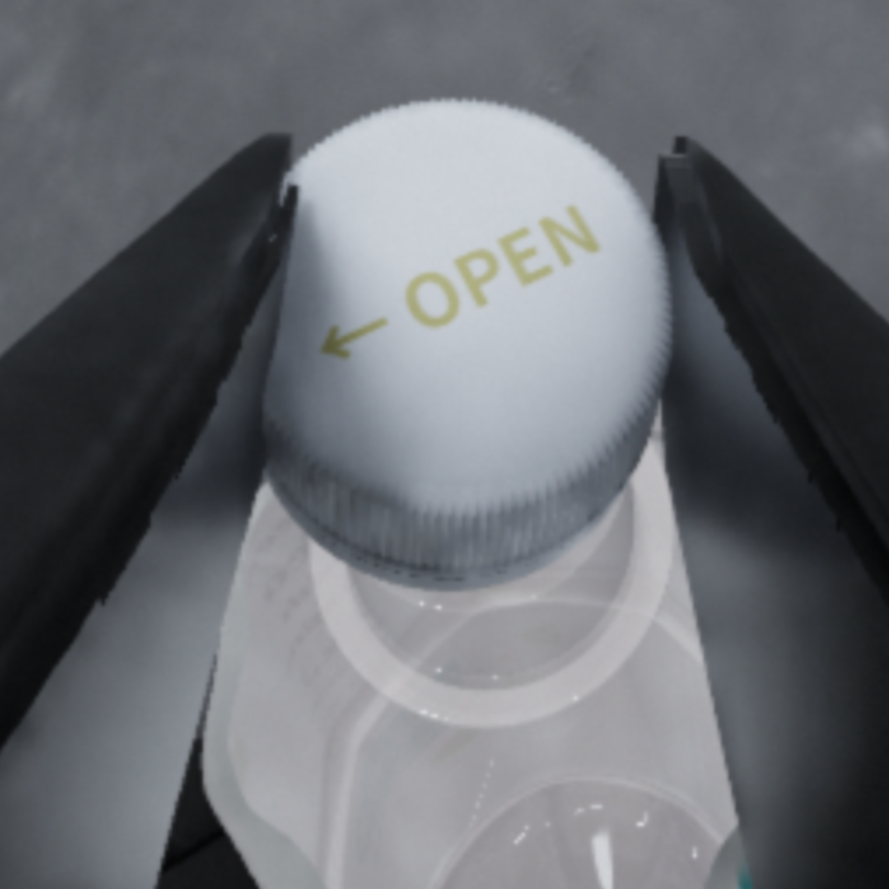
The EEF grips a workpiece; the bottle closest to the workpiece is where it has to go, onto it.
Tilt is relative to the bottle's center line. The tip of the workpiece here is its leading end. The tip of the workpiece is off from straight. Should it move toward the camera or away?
toward
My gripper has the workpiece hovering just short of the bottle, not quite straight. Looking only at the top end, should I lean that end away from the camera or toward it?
Away from the camera.
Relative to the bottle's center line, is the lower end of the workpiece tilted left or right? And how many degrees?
left, 8°
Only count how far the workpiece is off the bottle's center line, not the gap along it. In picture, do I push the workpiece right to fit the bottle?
Yes
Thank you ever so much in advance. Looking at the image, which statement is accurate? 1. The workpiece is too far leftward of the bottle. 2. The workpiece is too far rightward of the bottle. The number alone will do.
1
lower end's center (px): (449, 375)
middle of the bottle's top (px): (474, 449)
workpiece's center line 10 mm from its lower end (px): (454, 316)
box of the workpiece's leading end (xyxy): [245, 194, 650, 592]
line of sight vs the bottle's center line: 26°
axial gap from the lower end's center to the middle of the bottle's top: 12.5 mm
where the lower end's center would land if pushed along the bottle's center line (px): (467, 452)
